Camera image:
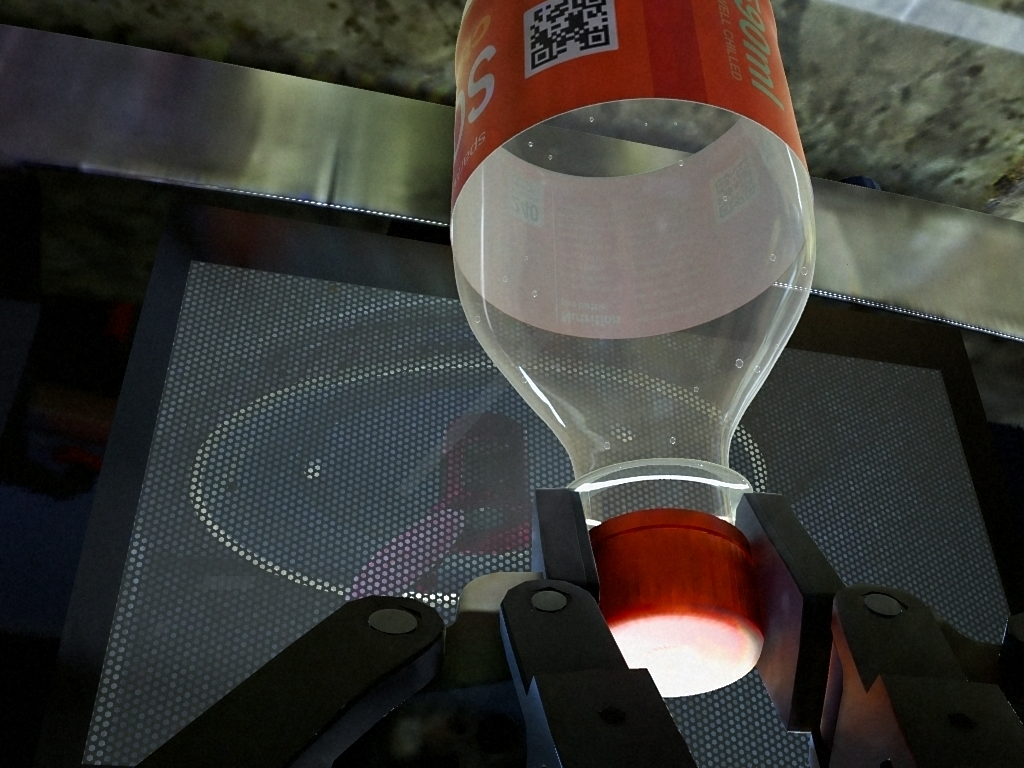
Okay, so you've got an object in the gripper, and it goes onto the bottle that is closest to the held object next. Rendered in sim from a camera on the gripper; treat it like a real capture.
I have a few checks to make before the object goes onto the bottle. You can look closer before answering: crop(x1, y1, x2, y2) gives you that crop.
crop(490, 380, 830, 720)
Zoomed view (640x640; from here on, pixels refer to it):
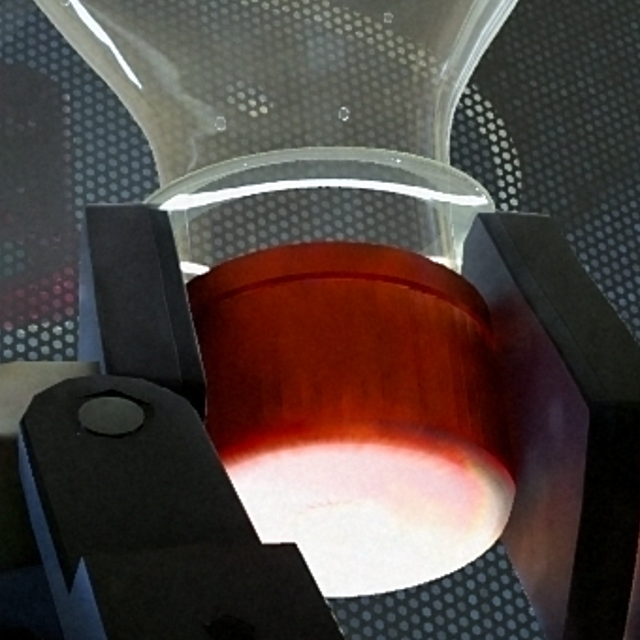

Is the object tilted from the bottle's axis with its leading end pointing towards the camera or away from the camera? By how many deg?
11 degrees away

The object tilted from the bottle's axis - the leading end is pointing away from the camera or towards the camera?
away
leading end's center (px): [319, 342]
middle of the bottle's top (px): [310, 248]
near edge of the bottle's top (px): [302, 164]
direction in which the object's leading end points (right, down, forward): [0.02, -0.73, 0.68]
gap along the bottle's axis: 8.9 mm
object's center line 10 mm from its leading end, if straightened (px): [329, 455]
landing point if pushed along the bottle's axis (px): [310, 247]
